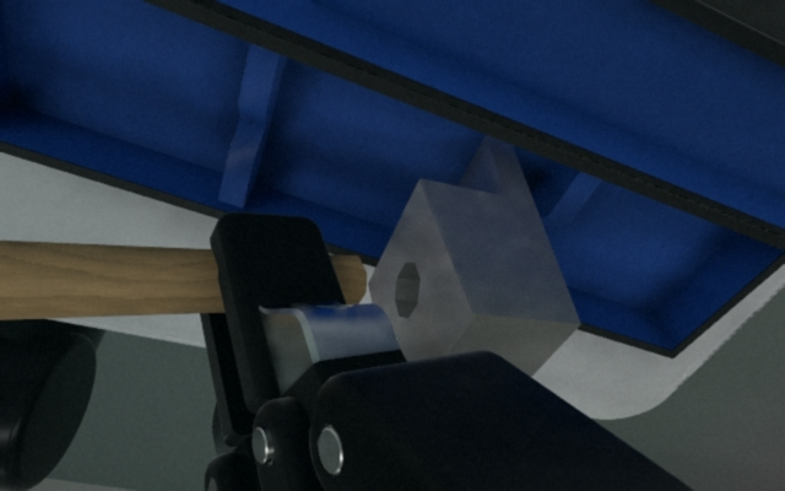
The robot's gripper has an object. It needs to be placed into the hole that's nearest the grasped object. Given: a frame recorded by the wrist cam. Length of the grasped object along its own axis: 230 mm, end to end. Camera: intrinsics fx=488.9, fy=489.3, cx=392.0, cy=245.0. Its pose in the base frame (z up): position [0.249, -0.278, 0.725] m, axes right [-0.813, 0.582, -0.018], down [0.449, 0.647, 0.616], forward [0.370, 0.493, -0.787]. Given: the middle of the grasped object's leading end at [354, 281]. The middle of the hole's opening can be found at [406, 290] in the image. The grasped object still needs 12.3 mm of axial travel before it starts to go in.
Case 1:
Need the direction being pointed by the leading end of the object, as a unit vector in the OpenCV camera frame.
[0.80, 0.05, 0.60]
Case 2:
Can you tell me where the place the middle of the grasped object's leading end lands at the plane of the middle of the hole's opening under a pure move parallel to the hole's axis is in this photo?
[401, 286]
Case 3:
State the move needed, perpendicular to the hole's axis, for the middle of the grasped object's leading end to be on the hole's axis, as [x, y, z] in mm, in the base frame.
[-1.8, -0.4, 2.6]
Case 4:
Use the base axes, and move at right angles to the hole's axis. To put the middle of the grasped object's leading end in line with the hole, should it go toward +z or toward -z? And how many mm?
2.6 mm +z
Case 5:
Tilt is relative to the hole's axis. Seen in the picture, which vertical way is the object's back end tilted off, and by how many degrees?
Down, 5°
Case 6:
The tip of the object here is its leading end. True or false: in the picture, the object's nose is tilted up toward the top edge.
True
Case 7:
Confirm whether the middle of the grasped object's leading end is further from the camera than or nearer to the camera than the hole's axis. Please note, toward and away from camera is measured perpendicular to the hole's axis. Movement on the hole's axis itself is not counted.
Further
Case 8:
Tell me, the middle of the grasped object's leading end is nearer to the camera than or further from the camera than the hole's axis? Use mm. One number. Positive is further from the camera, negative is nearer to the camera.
+3.1
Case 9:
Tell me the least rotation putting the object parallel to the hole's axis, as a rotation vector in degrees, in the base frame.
[11, 9, 6]
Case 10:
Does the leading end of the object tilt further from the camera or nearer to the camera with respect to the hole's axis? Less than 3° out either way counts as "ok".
Further
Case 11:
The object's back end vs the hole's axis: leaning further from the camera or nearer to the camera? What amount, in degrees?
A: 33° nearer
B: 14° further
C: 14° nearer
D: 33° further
C
